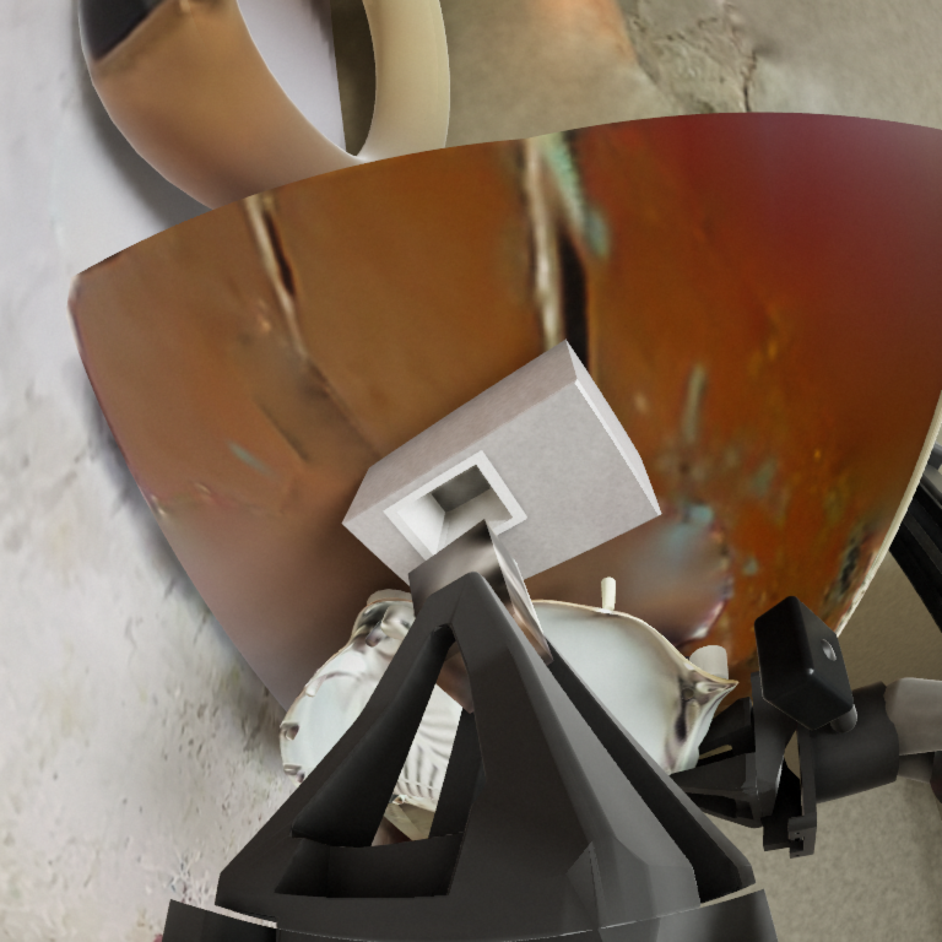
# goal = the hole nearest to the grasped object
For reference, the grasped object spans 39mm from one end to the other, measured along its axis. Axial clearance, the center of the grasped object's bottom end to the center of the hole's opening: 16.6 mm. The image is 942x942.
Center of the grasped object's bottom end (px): (462, 568)
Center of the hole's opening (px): (454, 515)
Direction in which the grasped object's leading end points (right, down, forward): [-0.11, -0.39, 0.91]
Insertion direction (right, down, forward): [0.10, -0.55, 0.83]
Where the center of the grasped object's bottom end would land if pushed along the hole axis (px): (468, 529)
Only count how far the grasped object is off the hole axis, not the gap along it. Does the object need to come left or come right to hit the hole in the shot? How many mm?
Left, 5 mm
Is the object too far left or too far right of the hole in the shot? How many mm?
Right, 5 mm
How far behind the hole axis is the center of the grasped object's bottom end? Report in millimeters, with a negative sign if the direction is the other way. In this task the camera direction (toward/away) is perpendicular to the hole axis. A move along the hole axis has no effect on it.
5
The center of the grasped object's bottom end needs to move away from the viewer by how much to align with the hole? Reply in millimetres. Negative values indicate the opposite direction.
-5
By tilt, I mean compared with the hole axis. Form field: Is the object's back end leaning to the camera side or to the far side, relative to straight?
The back end leans 11.9° to the camera side.
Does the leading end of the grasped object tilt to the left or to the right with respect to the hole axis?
Left
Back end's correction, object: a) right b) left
b
